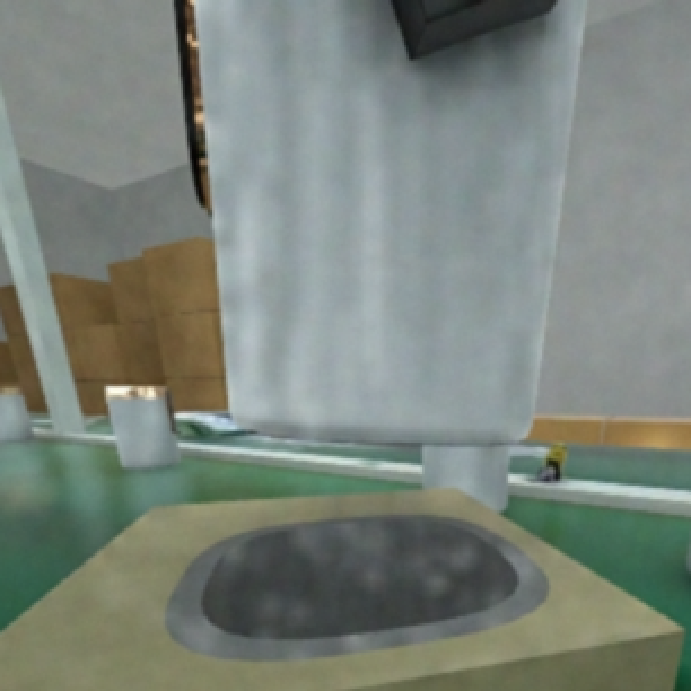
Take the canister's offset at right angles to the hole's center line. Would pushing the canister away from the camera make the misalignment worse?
Yes
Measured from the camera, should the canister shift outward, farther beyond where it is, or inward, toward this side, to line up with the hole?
Inward
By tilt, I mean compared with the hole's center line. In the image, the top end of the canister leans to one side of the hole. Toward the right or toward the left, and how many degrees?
Toward the right, 4°
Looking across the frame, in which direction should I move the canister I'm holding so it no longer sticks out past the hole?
To the left.
